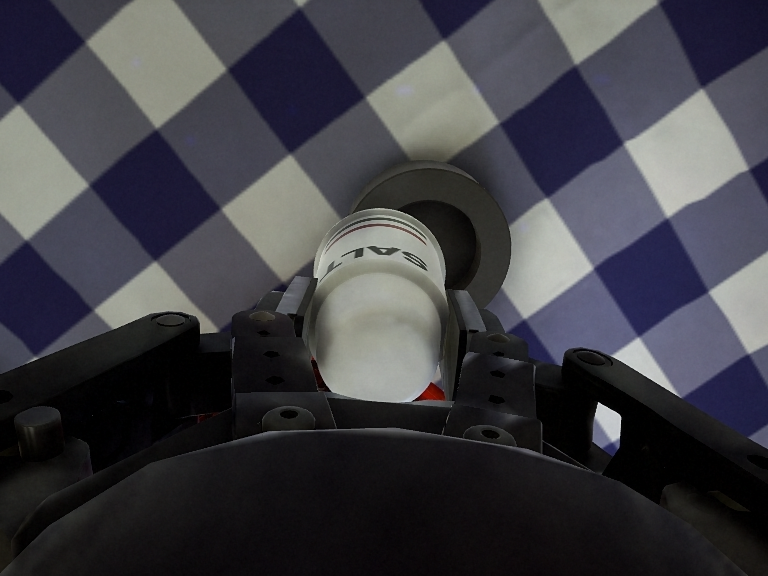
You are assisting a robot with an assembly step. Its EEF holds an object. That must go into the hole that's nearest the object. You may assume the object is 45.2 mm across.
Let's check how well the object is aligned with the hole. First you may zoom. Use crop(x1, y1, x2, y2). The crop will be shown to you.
crop(150, 90, 560, 500)
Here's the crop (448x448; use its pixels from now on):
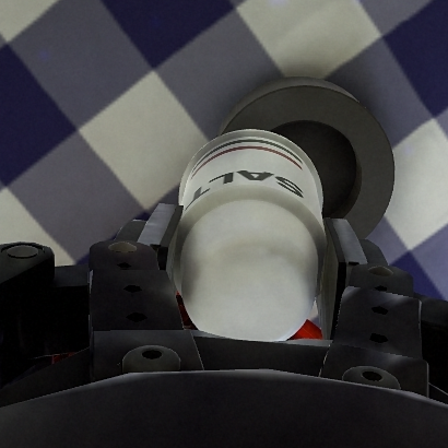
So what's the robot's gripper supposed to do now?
Shift the object 19.1 mm to the right and 10.7 mm further from the camera. Then push it straight in.
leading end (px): (250, 198)
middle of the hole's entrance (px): (302, 179)
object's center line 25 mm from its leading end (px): (250, 225)
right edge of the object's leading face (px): (321, 184)
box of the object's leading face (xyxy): [180, 128, 321, 264]
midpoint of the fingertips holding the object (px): (249, 243)
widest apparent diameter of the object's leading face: 142 px
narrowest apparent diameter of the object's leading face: 135 px
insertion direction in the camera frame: [-0.02, -0.32, 0.95]
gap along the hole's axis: 46.0 mm
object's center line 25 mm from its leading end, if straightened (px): (252, 225)
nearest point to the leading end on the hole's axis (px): (316, 217)
